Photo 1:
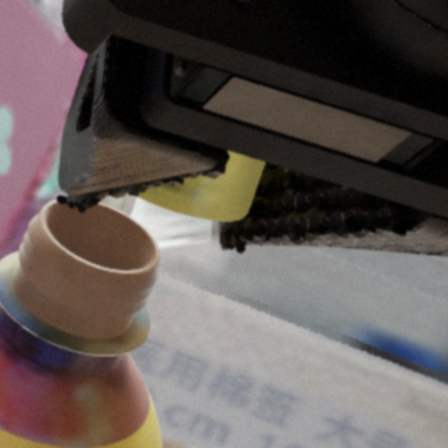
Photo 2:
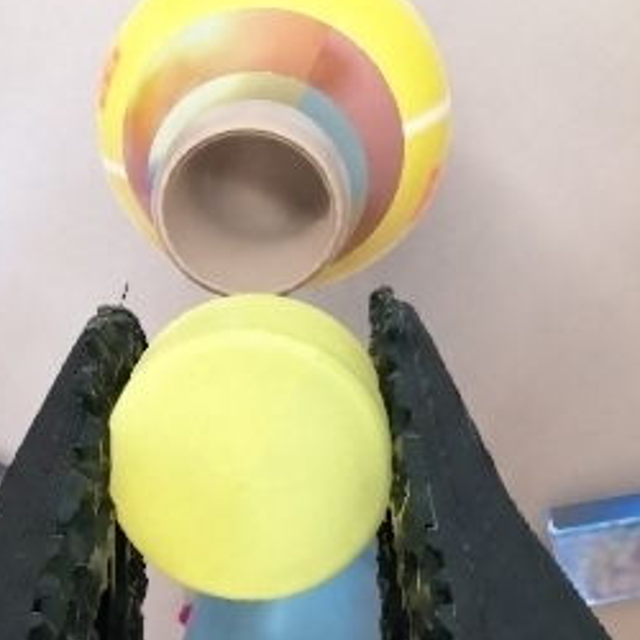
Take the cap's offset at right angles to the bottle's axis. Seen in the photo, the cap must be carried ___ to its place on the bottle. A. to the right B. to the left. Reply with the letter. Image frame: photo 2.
B
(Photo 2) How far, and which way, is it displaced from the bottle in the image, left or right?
5.8 mm right
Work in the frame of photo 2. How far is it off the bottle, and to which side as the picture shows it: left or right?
5.8 mm to the right
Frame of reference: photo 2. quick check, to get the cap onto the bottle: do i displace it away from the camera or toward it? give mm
toward the camera, 16.2 mm
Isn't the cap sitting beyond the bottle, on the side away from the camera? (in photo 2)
Yes
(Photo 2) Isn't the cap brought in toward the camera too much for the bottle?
No
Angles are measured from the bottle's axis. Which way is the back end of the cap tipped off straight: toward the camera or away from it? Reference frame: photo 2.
The back end is tipped toward the camera.
